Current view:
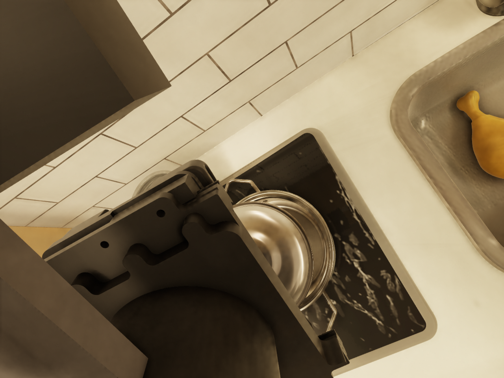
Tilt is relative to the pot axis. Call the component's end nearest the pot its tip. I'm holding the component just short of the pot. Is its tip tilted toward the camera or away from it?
Away from the camera.

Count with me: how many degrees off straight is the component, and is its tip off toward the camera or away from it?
7 degrees, away from the camera.

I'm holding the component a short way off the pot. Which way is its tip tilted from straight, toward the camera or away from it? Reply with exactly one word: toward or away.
away

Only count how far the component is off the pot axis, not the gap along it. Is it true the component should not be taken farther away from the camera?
Yes

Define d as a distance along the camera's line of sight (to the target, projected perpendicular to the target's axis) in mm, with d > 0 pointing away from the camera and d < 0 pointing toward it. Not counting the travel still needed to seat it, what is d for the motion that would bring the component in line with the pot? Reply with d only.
-9.0

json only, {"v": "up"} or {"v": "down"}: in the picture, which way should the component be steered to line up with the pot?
{"v": "up"}

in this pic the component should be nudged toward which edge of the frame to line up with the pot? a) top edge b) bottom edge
a

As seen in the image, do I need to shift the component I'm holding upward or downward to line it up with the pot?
upward
